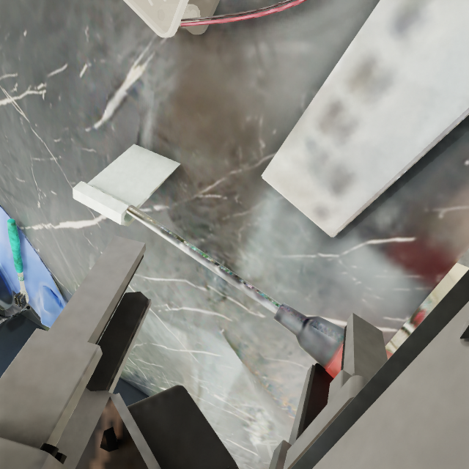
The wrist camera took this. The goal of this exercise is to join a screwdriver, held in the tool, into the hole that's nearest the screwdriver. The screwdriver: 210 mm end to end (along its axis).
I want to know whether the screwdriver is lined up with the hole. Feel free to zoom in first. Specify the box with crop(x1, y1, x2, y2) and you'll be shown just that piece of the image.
crop(90, 160, 190, 260)
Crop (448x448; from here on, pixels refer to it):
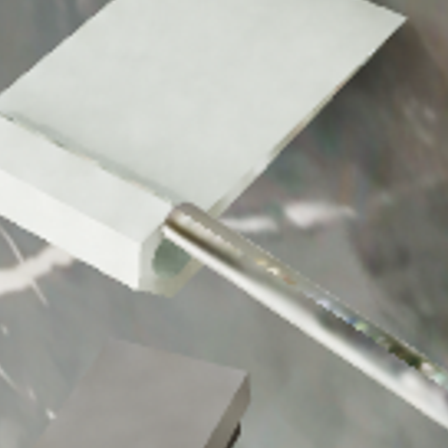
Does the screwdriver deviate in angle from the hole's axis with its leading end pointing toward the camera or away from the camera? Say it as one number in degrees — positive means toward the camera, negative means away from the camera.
3
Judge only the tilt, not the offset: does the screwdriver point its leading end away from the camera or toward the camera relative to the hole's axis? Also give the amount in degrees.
toward, 3°
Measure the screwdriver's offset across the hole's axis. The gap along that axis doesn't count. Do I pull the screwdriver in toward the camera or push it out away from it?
Push it out away from the camera, 5.3 mm.
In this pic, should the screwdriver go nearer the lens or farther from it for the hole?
Farther
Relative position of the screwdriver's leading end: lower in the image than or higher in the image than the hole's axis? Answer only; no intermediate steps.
higher
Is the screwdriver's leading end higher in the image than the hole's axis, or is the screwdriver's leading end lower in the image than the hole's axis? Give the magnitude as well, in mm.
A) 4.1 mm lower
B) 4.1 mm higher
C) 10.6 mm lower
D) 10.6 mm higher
B
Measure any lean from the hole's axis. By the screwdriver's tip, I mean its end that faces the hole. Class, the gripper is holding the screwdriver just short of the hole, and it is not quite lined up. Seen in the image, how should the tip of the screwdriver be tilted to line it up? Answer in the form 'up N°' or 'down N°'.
down 6°
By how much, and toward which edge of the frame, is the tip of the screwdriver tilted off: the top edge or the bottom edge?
6° toward the top edge
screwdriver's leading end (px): x=176, y=217
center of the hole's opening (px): x=173, y=253
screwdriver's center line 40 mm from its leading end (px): x=421, y=387
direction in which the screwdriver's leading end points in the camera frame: [-0.79, -0.51, 0.33]
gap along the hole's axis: 2.0 mm
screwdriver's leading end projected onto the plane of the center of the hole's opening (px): x=165, y=211
